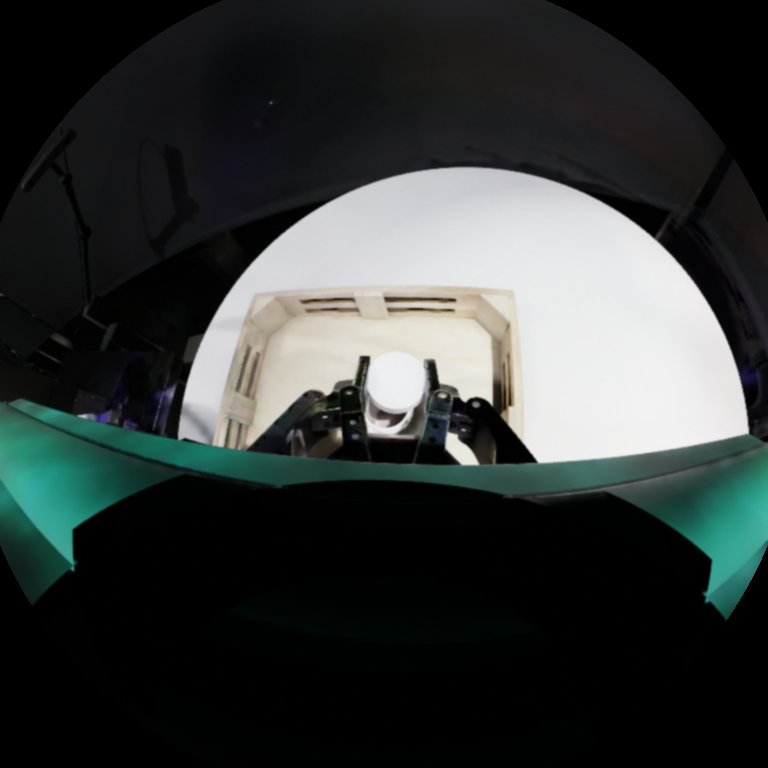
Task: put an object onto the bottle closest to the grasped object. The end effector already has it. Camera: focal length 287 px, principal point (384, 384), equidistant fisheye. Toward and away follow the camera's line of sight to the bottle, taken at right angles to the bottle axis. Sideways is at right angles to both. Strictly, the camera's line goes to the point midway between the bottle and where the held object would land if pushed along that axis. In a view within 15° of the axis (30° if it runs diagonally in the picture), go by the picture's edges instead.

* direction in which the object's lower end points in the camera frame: [0.02, 0.32, 0.95]
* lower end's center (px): (396, 384)
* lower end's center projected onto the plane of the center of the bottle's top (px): (397, 387)
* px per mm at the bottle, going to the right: 1.5
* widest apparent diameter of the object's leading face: 59 px
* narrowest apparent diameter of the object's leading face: 56 px
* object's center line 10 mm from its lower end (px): (396, 379)
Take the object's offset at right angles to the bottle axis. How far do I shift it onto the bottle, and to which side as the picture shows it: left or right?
12.6 mm to the left
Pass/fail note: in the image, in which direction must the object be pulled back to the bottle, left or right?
Left
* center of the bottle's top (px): (385, 405)
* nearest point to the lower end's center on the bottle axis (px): (384, 403)
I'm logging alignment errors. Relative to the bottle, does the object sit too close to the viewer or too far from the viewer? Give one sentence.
It sits too far from the viewer.
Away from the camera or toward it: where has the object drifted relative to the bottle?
Away from it
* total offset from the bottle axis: 15.0 mm
